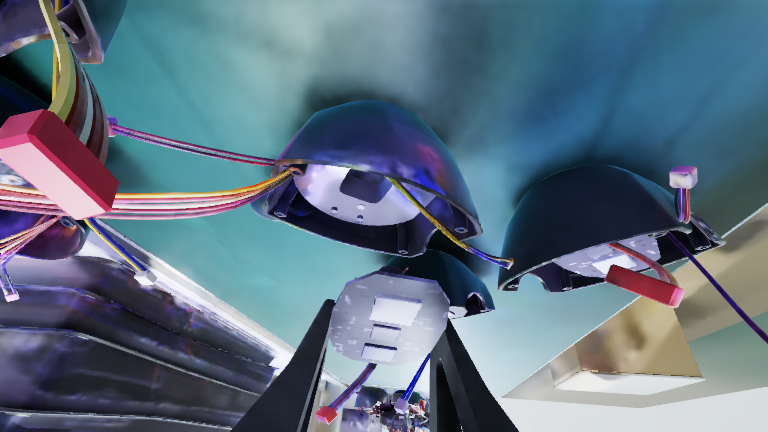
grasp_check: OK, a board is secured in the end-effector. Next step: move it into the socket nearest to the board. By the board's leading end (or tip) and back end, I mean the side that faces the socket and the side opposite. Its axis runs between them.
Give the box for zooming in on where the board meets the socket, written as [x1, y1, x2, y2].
[240, 60, 550, 370]
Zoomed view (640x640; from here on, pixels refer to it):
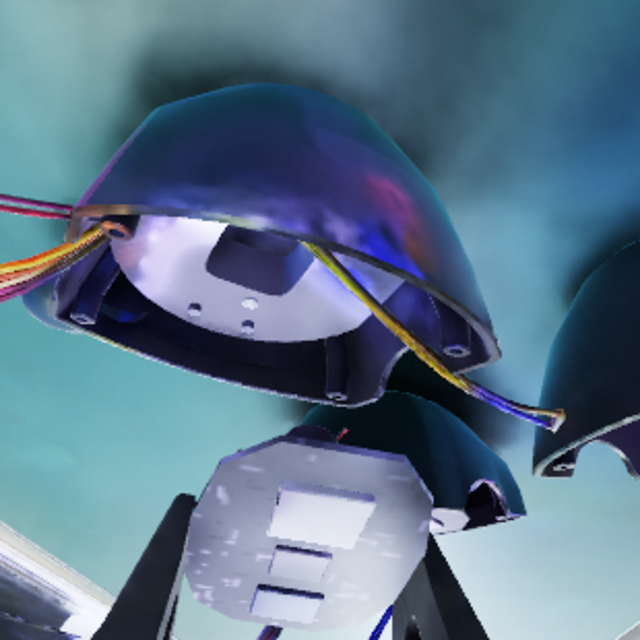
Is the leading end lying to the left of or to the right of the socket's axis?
Right
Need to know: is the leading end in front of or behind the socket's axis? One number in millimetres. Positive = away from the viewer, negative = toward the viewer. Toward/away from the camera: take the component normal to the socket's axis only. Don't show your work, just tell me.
11.1
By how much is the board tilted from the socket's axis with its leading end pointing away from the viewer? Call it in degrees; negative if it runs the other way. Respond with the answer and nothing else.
12.0
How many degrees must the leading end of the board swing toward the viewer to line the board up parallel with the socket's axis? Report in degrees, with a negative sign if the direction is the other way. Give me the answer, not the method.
12.0
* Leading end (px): (310, 439)
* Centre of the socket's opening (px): (259, 261)
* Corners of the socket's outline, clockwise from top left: (231, 215), (323, 250), (283, 300), (199, 271)
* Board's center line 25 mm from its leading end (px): (302, 554)
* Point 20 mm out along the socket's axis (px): (247, 336)
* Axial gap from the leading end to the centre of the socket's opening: 36.0 mm
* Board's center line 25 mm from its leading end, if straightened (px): (300, 565)
